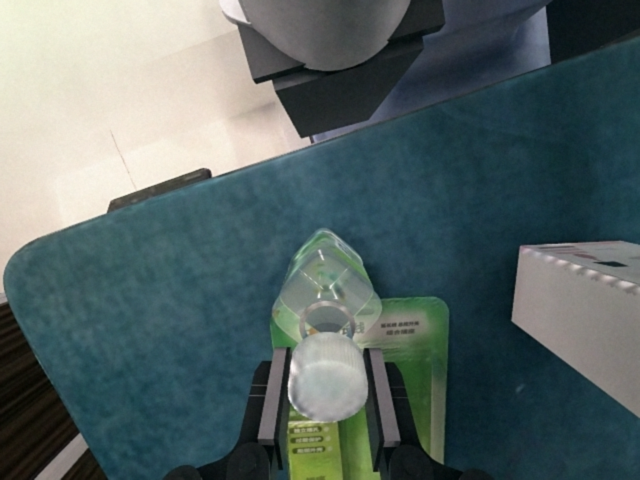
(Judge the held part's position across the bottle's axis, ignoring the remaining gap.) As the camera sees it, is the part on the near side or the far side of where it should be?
the near side
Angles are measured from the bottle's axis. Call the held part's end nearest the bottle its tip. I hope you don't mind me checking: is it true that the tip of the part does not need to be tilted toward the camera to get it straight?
Yes
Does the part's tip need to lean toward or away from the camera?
It needs to lean away from the camera.
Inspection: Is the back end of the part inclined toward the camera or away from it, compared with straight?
The back end is inclined 9° away from the camera.
